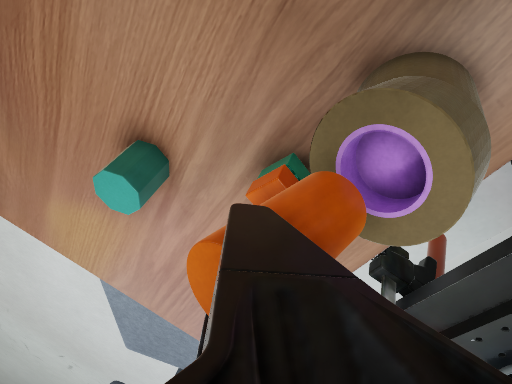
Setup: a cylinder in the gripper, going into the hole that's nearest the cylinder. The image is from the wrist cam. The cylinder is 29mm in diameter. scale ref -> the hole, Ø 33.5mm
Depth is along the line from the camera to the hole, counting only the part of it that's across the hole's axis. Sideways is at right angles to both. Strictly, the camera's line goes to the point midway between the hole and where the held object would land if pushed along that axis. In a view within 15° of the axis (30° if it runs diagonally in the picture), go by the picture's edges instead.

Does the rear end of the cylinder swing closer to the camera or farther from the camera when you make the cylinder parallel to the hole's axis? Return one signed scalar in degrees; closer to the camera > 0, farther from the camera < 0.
0
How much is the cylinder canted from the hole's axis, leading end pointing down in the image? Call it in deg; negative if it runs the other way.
+1
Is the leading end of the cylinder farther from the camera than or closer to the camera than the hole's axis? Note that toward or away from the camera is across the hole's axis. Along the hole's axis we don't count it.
farther
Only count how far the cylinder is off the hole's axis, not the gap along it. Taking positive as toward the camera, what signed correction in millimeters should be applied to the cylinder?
+15 mm
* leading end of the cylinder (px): [330, 207]
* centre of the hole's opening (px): [380, 172]
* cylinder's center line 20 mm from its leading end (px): [302, 228]
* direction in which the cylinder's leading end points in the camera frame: [0.62, -0.34, 0.71]
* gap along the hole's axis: 19 mm
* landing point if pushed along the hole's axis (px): [352, 189]
